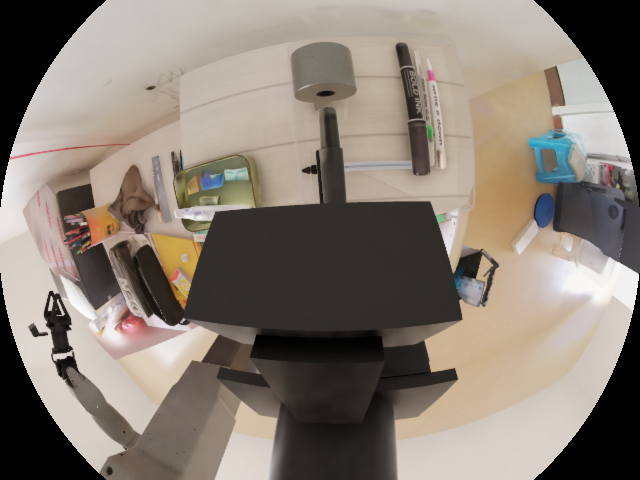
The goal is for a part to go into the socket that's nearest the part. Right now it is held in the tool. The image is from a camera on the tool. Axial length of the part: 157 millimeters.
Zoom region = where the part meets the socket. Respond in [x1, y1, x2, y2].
[250, 40, 380, 170]
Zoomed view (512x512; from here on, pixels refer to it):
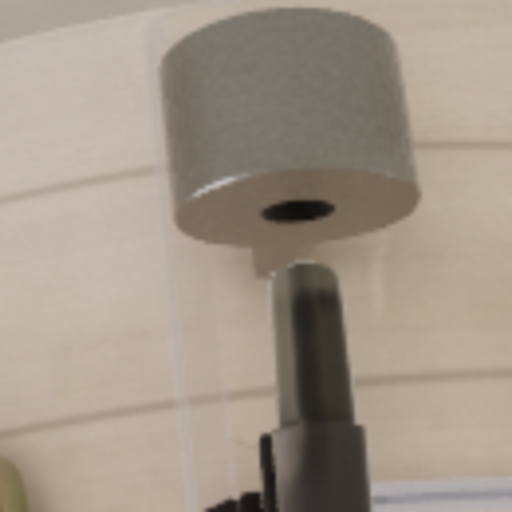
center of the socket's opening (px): x=297, y=211
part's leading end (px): x=302, y=269
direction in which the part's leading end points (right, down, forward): [-0.08, -0.97, -0.21]
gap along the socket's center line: 14 mm
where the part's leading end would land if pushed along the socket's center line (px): x=294, y=200
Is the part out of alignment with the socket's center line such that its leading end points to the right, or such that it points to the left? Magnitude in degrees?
right, 1 degree
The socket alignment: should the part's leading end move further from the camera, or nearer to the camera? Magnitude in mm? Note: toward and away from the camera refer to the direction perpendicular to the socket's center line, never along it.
Can't tell exactly from this view: somewhere between 1 mm nearer and 9 mm further. A closer look or another angle would help.
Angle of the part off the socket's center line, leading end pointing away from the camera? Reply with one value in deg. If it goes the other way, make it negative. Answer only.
6
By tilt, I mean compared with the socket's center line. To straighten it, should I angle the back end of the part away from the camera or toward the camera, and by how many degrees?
Away from the camera, 6 degrees
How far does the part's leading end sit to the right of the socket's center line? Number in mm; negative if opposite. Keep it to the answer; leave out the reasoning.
0
